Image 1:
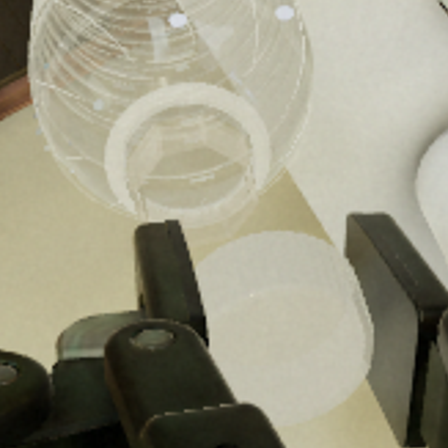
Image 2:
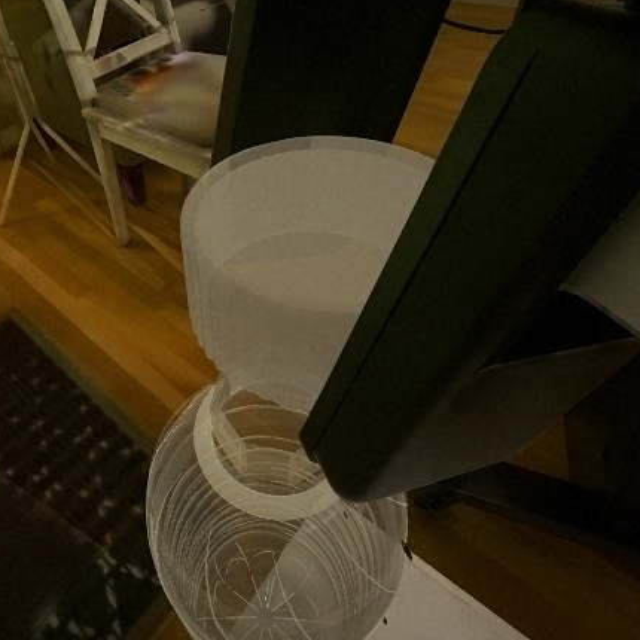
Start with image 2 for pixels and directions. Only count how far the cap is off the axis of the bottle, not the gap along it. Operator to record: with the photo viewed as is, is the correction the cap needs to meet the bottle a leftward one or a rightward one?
Leftward

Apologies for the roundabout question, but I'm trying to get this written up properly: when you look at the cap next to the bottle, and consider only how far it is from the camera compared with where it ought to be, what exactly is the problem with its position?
It's too close to the camera

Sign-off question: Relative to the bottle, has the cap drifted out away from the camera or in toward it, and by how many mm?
In toward the camera, 7.2 mm
